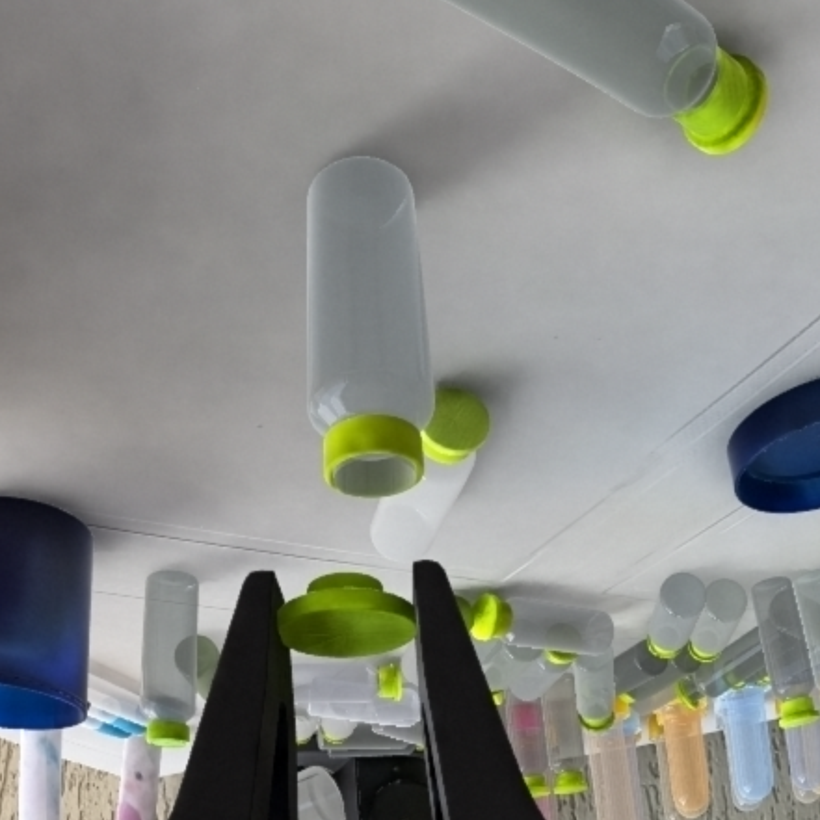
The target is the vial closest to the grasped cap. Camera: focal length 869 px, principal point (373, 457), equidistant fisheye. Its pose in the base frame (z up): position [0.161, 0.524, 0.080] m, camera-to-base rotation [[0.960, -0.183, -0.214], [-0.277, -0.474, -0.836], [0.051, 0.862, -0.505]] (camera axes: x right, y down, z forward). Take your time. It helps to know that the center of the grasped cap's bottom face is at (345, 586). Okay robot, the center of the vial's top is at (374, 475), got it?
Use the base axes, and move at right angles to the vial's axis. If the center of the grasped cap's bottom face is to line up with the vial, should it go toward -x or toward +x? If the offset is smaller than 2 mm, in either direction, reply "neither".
+x
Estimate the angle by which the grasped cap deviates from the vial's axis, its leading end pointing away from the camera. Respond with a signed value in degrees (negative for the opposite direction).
+2
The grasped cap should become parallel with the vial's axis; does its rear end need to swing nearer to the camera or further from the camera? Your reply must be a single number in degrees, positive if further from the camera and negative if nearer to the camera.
+2
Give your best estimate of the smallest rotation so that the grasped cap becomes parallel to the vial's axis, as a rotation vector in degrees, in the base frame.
[2, 0, 0]
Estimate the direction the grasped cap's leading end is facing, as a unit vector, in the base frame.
[-0.01, -0.03, -1.00]
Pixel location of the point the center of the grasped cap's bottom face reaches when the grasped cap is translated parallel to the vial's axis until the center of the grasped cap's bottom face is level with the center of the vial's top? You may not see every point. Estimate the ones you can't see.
(340, 458)
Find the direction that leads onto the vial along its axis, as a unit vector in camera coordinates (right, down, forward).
[-0.05, -0.86, 0.51]
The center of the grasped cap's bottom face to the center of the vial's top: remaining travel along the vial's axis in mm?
18.6 mm
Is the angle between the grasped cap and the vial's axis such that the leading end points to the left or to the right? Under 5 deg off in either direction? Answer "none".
none
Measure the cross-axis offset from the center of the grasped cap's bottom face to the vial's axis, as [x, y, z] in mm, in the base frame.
[3.1, -6.3, 0.0]
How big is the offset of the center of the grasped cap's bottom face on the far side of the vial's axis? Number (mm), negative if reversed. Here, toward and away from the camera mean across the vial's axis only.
-5.2
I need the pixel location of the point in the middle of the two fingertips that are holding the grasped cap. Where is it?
(346, 582)
